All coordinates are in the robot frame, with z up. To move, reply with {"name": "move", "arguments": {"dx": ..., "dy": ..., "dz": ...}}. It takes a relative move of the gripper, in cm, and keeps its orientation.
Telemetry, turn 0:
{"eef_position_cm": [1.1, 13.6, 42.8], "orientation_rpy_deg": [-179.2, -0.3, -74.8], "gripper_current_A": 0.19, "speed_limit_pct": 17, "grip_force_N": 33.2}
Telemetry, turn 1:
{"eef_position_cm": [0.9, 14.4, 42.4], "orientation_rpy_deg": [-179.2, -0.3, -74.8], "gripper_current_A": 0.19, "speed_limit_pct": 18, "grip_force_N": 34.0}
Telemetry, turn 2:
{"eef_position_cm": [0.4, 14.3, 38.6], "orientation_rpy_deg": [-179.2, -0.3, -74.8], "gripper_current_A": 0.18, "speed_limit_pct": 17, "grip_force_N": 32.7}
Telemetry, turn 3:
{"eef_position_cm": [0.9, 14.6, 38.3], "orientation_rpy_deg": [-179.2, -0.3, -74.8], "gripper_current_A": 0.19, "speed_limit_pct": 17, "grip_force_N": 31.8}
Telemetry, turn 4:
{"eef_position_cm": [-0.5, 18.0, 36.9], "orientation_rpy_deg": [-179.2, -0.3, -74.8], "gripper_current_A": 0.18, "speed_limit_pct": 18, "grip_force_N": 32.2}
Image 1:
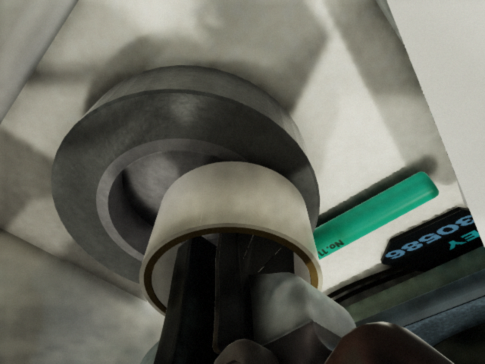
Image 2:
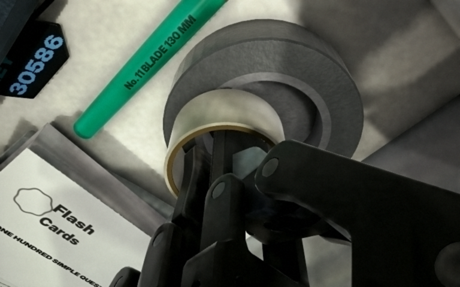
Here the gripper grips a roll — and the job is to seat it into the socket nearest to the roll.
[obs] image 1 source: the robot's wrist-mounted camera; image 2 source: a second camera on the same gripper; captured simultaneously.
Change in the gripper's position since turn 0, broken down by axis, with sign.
[-1.6, 4.4, -5.9]
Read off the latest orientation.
[-179.2, -0.3, -74.8]
